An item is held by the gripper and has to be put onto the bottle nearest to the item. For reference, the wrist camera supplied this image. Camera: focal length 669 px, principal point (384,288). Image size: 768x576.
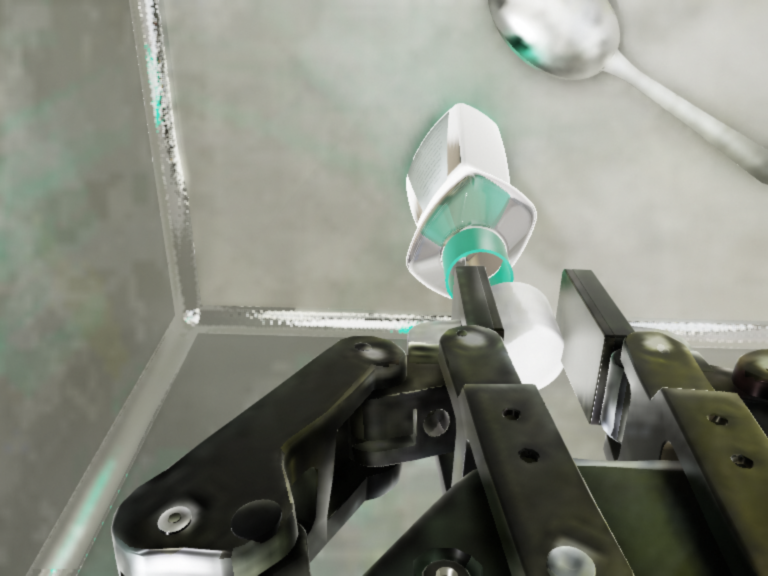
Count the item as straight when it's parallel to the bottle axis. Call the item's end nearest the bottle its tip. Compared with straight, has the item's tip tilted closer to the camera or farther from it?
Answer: Closer to the camera.

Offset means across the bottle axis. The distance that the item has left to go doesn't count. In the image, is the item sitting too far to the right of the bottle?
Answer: Yes

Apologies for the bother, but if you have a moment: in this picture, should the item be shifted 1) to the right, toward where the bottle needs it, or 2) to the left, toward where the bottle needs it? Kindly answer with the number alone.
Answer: 2

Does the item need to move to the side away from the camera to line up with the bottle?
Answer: No
